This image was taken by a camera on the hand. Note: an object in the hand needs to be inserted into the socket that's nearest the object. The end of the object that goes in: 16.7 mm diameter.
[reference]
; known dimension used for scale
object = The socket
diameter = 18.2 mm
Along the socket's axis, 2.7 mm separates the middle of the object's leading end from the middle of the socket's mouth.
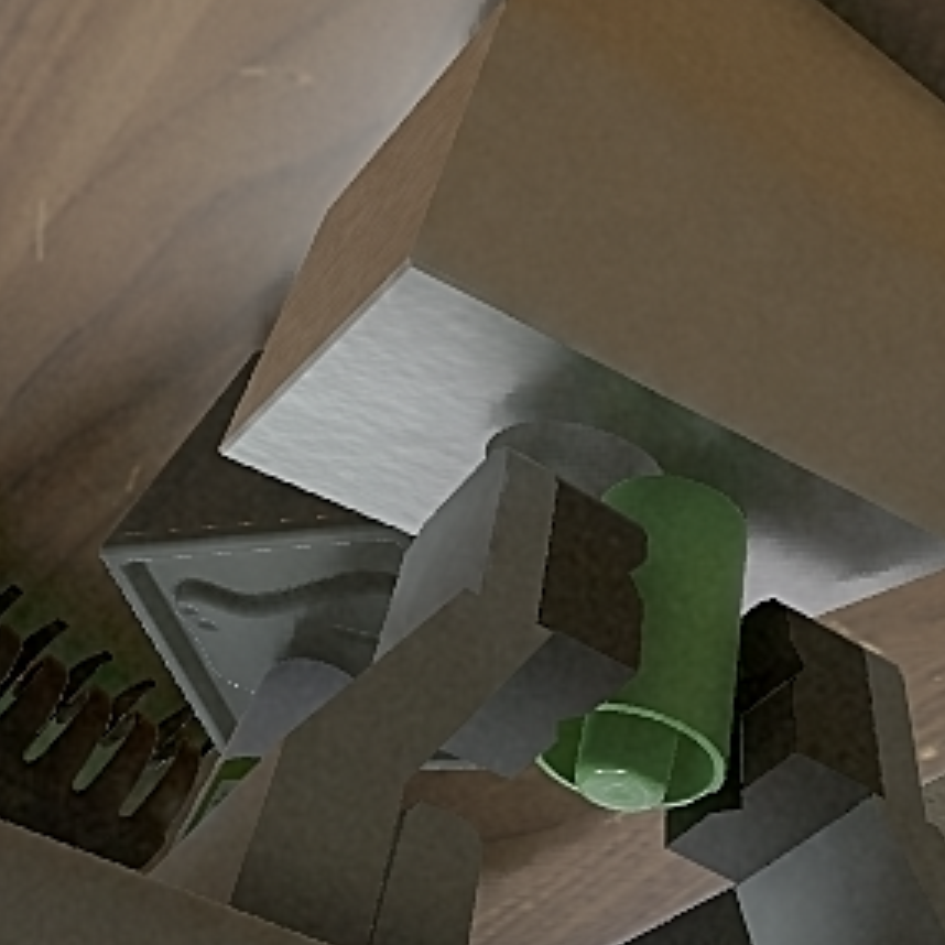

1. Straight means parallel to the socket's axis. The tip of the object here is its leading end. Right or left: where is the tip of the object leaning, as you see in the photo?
right
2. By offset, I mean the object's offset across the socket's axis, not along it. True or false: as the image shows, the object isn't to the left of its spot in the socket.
True
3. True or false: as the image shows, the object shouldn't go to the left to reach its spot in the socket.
False
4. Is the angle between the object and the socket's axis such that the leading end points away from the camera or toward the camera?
Away
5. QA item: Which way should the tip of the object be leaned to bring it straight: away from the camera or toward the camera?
The tip should be leaned 10° toward the camera.
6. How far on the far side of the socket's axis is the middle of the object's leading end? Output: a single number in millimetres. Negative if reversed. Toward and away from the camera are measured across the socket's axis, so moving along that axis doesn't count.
2
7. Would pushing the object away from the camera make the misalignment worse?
Yes
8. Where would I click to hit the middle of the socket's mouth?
(574, 469)
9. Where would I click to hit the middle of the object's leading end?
(672, 523)
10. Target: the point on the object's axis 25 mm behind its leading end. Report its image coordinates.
(623, 768)
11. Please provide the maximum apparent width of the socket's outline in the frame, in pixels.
182 px
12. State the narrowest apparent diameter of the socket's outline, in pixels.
86 px
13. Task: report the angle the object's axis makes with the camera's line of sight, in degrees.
54°
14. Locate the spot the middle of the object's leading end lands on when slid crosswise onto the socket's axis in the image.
(568, 493)
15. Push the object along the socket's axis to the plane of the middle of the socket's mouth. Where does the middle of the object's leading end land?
(676, 499)
